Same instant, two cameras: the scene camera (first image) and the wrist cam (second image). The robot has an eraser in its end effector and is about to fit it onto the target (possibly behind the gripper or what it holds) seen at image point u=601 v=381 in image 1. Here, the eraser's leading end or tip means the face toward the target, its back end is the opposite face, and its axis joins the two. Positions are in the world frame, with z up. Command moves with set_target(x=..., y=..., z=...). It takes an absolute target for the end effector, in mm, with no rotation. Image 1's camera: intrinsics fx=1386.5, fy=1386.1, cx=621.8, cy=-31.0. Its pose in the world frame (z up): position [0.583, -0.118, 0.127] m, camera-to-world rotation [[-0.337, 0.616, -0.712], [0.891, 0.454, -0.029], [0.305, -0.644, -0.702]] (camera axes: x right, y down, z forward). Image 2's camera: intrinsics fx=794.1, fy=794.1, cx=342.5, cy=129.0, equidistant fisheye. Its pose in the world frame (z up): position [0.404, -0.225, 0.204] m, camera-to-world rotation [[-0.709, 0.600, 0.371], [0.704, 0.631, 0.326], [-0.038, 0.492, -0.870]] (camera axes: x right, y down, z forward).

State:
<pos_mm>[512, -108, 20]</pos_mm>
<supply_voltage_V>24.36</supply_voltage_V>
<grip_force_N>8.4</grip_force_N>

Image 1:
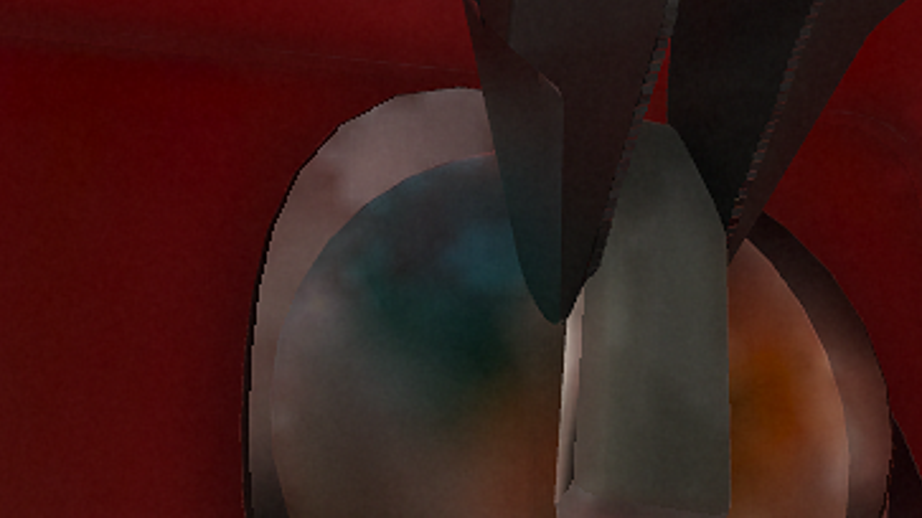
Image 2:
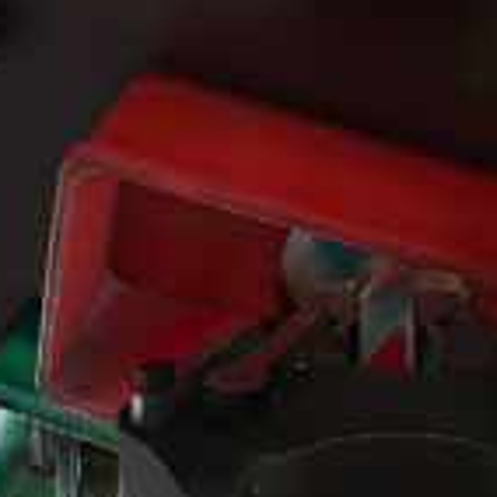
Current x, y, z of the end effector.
[512, -108, 20]
